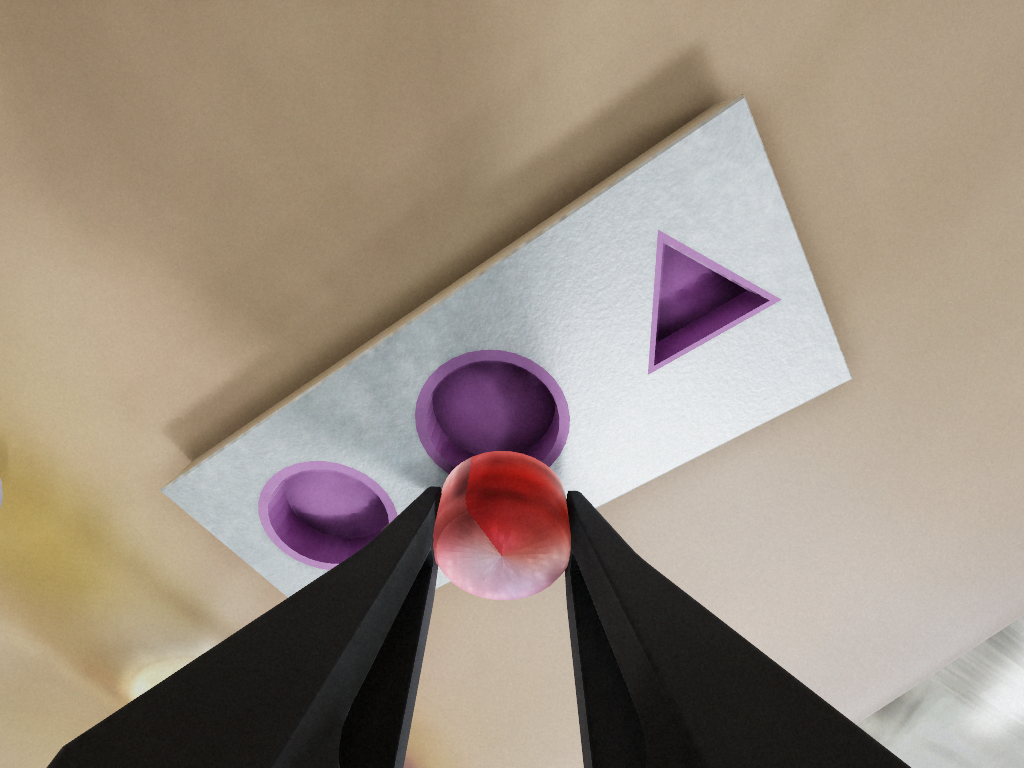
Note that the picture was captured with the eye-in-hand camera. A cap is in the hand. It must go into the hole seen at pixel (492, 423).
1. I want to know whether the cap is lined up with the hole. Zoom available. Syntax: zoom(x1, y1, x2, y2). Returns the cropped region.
zoom(300, 320, 660, 680)
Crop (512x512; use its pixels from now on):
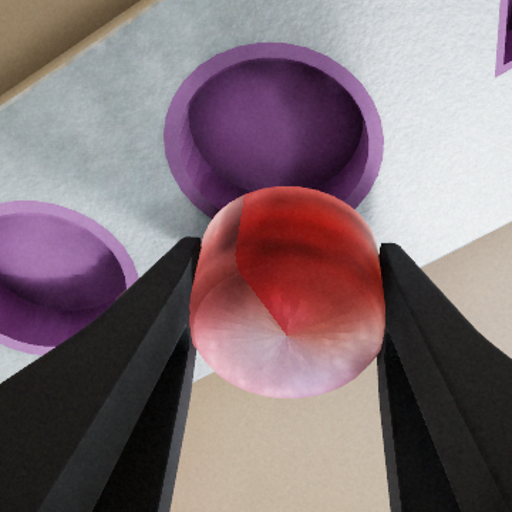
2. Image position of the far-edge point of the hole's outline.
(271, 226)
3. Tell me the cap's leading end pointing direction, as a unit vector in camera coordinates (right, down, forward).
[0.00, -0.46, 0.89]
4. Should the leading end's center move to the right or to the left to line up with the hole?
left
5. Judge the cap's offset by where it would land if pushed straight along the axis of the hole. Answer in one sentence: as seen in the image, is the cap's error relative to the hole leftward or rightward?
Its error is rightward.
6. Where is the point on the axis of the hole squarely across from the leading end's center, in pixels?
(273, 160)
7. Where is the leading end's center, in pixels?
(290, 260)
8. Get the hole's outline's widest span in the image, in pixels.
190 px
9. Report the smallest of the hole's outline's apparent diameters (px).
167 px
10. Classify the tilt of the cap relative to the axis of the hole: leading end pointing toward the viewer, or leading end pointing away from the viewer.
toward
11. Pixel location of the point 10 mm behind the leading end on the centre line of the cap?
(288, 301)
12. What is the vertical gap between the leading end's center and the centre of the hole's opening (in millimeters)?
4.8 mm
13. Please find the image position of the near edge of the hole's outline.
(277, 56)
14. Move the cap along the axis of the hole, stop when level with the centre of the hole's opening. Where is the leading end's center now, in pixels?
(290, 243)
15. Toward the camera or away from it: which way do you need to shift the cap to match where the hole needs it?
Toward
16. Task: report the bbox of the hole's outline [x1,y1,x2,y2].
[179, 57, 368, 225]
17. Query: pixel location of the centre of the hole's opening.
(274, 146)
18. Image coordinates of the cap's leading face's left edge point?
(199, 256)
